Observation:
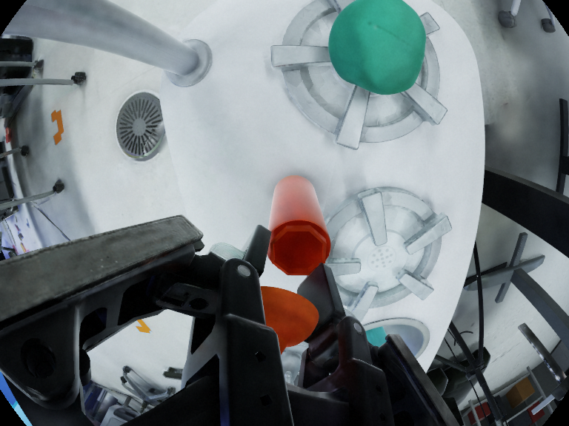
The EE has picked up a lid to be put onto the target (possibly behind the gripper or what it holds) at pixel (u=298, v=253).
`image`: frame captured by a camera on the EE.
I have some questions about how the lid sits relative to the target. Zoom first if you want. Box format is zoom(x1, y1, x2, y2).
zoom(200, 180, 360, 340)
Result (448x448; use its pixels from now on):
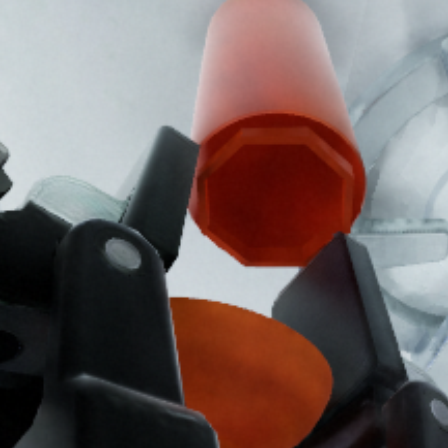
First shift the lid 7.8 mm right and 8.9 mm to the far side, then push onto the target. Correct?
Not yet. That move goes the wrong way. Swing the lid's rear end 6° right and 12° to the near side, pivoting on its leading end. Shift the lid 7.8 mm right and 8.9 mm to the near side. Then slide it straight on.
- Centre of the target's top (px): (275, 205)
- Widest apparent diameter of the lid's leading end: 245 px
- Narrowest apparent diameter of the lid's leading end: 126 px
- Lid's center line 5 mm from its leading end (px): (202, 398)
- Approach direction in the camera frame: [0.07, -0.37, 0.93]
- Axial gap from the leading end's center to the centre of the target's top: 32.9 mm
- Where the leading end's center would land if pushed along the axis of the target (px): (228, 242)
